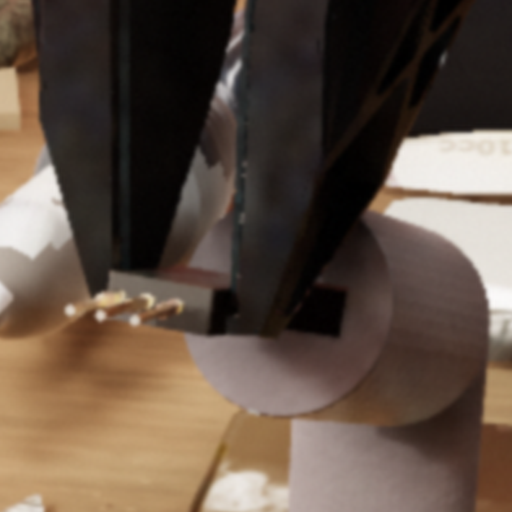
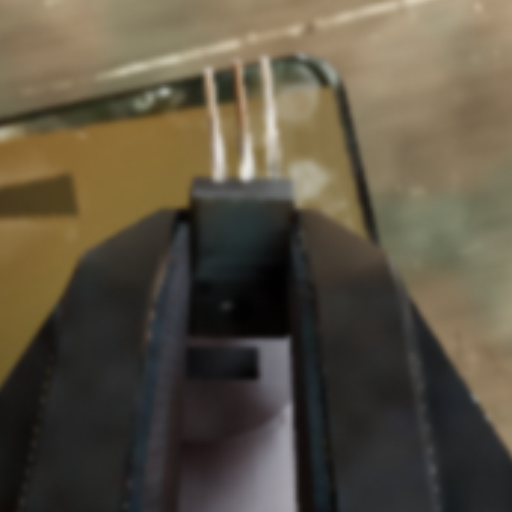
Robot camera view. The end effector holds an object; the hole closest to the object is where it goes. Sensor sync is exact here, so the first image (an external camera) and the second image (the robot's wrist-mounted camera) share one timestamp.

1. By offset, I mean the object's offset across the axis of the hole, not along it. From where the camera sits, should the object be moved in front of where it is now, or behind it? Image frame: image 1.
in front
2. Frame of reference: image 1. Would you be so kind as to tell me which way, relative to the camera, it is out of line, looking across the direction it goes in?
Away from the camera
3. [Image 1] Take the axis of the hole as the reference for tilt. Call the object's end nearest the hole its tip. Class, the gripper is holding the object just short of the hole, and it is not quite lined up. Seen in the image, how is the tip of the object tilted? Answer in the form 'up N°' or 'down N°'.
up 6°
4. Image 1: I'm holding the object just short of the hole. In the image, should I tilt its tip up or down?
Down
